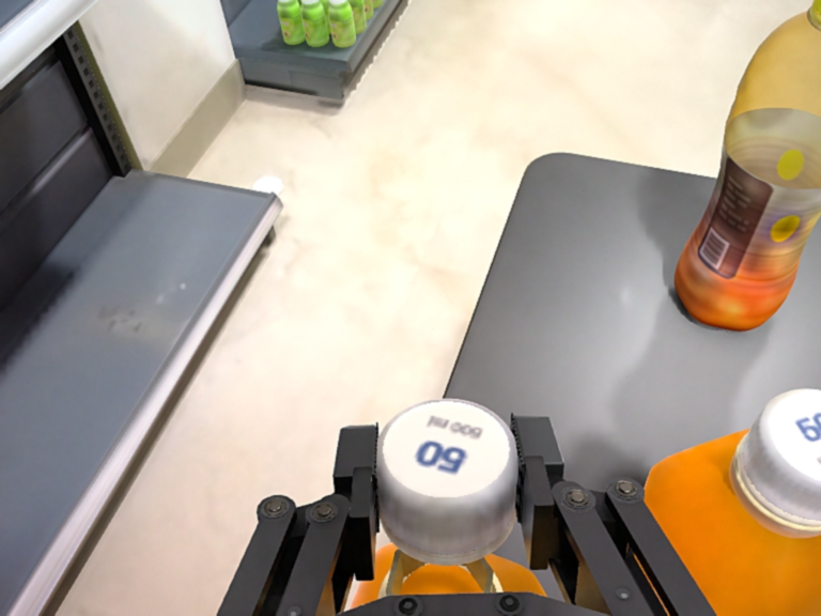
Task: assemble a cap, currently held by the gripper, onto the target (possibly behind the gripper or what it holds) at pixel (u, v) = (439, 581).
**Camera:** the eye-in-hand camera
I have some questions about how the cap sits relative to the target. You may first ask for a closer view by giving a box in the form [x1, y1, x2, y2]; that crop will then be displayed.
[300, 306, 610, 616]
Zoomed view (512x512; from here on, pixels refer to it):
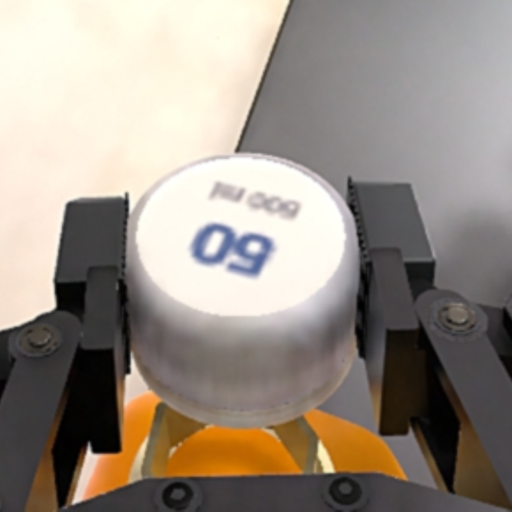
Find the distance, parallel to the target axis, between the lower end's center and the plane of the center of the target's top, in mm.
16 mm
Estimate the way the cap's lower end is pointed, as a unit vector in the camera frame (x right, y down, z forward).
[0.04, 0.79, 0.61]
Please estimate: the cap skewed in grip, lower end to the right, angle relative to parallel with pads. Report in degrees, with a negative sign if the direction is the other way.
0
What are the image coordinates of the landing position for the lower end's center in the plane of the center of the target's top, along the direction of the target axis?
(243, 374)
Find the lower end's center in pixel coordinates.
(242, 329)
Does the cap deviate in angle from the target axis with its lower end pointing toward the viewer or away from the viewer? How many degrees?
toward, 13°
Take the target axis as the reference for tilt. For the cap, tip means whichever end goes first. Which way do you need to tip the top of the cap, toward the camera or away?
toward
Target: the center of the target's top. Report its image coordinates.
(230, 454)
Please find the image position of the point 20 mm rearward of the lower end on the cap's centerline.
(240, 235)
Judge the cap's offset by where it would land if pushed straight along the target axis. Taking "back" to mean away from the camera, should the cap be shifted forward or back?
forward
